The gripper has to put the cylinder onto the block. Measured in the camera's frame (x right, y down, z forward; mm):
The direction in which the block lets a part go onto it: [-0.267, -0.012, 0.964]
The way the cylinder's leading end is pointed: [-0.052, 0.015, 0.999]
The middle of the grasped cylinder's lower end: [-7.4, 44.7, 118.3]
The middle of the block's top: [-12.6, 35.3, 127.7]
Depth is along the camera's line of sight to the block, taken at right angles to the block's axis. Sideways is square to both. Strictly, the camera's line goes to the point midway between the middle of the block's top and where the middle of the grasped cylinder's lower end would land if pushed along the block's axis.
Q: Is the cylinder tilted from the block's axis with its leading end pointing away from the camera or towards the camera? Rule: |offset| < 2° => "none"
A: away

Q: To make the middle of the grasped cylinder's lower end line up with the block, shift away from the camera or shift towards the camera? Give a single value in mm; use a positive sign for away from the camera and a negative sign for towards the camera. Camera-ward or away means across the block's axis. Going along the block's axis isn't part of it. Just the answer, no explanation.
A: -9.3

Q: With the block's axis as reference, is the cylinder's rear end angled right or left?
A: left
